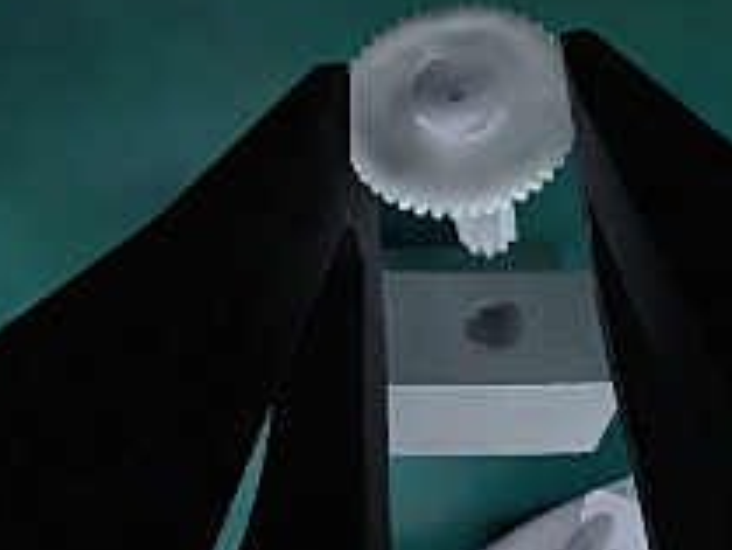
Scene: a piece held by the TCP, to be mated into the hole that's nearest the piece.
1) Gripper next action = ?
Swing the piece's rear end 9.3° to the right and 4.9° further from the camera, pivoting on its leading end. Shift the piece 2.5 mm to the right and 5.1 mm further from the camera. Then guide it straight in.

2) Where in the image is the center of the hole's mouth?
[494, 323]

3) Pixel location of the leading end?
[488, 231]

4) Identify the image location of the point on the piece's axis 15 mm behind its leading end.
[472, 162]

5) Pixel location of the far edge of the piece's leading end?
[492, 206]

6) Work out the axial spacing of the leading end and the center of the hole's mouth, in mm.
34.1

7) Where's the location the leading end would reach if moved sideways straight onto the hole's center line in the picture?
[518, 195]

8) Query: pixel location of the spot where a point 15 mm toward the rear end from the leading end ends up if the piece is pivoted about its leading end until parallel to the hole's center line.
[500, 154]

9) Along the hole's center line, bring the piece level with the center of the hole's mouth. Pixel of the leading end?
[469, 354]
